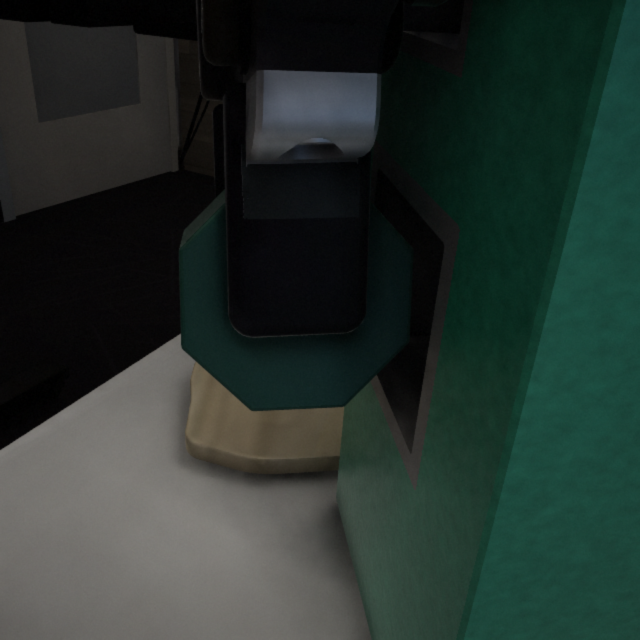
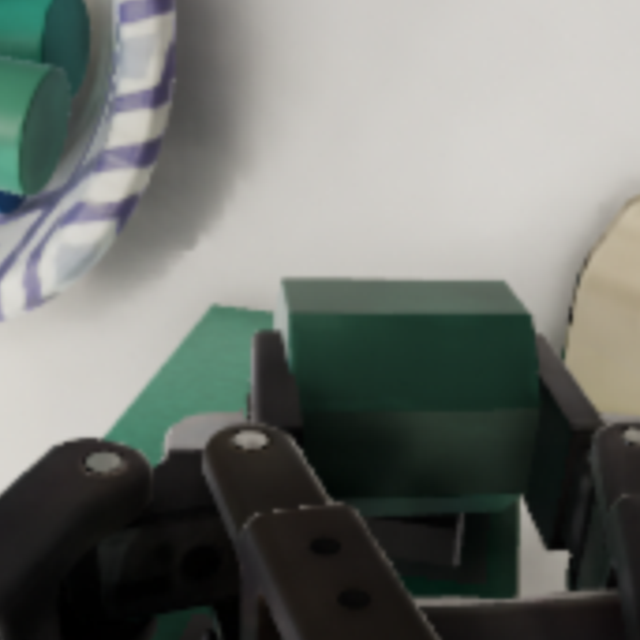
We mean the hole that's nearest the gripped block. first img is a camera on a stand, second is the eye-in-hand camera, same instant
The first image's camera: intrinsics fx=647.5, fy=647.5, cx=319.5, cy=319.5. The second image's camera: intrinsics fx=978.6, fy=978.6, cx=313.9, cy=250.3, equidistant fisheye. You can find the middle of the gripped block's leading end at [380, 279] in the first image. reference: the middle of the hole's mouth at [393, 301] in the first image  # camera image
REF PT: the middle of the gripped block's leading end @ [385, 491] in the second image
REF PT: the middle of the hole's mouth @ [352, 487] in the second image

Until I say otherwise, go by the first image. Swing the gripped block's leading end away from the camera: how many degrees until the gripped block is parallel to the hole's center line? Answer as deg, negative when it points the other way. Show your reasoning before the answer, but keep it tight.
If it were straight, the gripped block would be seen about 75° from end-on
It's seen about 74° from end-on
Its rear end leans 75 - 74 = 1° toward the camera, so its leading end points away from the camera
Answer: -1

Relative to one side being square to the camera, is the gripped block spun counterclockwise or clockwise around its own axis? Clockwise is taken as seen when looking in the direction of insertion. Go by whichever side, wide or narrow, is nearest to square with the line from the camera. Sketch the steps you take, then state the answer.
Across its leading end, its midline runs from [378, 326] to [382, 231]
Square to the camera, that would run from [380, 327] to [380, 231]
So it's rolled about 9° clockwise
Answer: clockwise

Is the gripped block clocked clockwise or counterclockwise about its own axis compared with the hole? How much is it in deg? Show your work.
Across its leading end, its midline runs from [378, 326] to [382, 231]
Matched to the hole, that would run from [375, 321] to [386, 234]
So it's rolled about 17° counterclockwise
Answer: counterclockwise, 17 degrees

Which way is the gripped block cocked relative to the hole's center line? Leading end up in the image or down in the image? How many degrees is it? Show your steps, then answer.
Leading end at [380, 279]
30 mm back along its center line: [227, 280]
If it were straight, that would be at [227, 282]
The difference has a component of 1.1 px up in the image
At about 5.29 px/mm, that's 1.1 / 5.29 = 0.2 mm
Its rear end leans asin(0.2 / 30) = 0° that way
Answer: 0 degrees

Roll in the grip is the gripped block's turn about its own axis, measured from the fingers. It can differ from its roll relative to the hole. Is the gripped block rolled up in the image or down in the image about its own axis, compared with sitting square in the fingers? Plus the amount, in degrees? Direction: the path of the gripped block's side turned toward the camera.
up, 2 degrees

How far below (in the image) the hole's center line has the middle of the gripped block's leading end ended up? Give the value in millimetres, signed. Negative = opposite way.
-4.3

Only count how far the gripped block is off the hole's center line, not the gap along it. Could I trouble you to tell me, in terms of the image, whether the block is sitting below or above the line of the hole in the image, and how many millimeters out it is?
Above, 4.3 mm

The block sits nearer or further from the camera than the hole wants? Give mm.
Further, 4.9 mm.

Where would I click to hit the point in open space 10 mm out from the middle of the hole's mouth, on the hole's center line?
[342, 302]

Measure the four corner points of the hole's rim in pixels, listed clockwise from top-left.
[378, 166], [444, 244], [411, 455], [360, 337]

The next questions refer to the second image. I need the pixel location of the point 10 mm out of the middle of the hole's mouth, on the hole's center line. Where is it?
[356, 440]

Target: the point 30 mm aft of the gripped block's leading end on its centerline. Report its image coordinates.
[400, 341]

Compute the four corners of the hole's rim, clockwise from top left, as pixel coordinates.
[266, 421], [470, 450], [458, 566], [211, 527]

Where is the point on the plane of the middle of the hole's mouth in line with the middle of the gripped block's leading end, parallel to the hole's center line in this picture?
[384, 497]

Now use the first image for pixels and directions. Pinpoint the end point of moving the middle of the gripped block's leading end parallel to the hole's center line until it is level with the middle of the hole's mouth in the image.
[386, 279]
